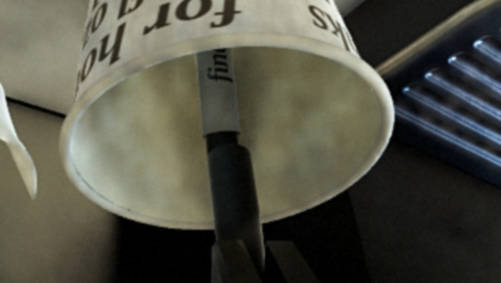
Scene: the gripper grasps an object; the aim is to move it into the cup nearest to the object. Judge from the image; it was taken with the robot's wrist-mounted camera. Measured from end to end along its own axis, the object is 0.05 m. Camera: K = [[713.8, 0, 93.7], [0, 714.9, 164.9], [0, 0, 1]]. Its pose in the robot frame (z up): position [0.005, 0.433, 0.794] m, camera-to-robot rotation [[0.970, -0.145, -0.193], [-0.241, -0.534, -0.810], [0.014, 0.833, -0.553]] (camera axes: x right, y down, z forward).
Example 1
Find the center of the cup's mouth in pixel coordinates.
(222, 153)

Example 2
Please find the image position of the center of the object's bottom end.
(228, 158)

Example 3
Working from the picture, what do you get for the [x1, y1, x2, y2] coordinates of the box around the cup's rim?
[70, 47, 382, 226]

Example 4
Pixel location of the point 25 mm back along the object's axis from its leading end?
(239, 233)

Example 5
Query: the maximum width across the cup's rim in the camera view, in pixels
314 px

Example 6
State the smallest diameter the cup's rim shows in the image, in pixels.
174 px

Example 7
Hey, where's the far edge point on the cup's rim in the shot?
(232, 225)

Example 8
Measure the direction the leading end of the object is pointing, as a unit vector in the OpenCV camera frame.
[0.02, -0.75, 0.66]

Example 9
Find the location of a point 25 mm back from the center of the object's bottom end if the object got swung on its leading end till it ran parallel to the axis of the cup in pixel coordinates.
(240, 240)

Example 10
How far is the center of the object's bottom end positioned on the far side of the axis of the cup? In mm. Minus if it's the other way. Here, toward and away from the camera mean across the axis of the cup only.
0.6

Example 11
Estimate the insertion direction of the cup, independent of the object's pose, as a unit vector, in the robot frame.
[0.00, 0.00, -1.00]

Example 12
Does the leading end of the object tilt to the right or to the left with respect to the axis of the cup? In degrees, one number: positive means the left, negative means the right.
-0.2

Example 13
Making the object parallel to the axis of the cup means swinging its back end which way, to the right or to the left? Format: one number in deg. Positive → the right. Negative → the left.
0.2

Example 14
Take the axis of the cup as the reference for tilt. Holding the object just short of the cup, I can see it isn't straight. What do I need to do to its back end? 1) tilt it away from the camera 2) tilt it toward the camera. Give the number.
1

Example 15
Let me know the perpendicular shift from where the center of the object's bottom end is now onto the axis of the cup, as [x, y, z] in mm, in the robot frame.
[-1.5, 0.6, 0.0]

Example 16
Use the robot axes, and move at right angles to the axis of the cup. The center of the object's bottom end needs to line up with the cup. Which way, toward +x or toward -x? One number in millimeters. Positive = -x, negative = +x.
1.5
